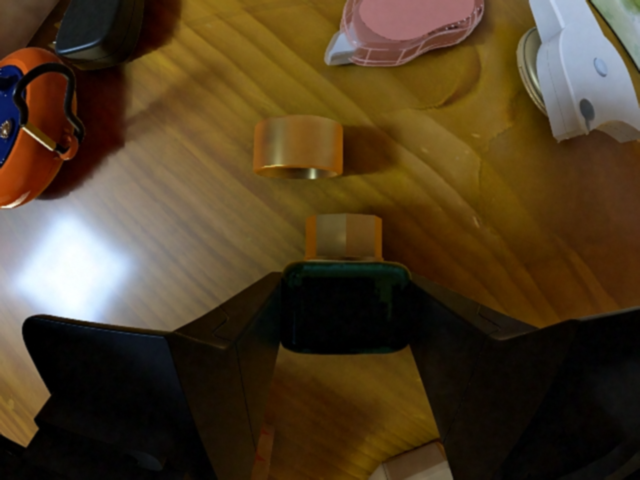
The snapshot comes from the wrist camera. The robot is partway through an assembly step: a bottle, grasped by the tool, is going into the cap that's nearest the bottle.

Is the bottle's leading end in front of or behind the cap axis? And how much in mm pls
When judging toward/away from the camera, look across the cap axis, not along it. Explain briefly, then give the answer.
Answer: Leading end at (344, 217), cap at (297, 173)
Gap along the axis ≈ 14.7 mm
Pushed straight in, it lands at (344, 174)
Its miss has a component of 0.5 px toward the viewer
Scale that way ≈ 0.41 px/mm
Offset = 0.5 / 0.41 = 1.2 mm
Final answer: In front, 1.2 mm

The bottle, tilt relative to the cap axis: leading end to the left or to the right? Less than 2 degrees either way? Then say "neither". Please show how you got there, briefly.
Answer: Leading end at (344, 217)
30 mm back along its center line: (342, 306)
If it were straight, that would be at (342, 304)
The difference has a component of 0.5 px to the left
At about 2.94 px/mm, that's 0.5 / 2.94 = 0.2 mm
Its tail end leans asin(0.2 / 30) = 0° that way
Final answer: neither

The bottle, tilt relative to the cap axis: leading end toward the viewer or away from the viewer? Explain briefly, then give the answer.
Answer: If it were straight, the bottle would be seen about 89° from end-on
It's seen about 81° from end-on
Its tail end leans 89 - 81 = 8° toward the viewer, so its leading end points away from the viewer
Final answer: Away

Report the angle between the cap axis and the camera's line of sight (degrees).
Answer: 82 degrees

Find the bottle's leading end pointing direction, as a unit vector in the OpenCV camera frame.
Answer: [0.02, -1.00, 0.08]

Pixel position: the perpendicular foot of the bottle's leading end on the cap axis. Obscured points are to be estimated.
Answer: (297, 216)
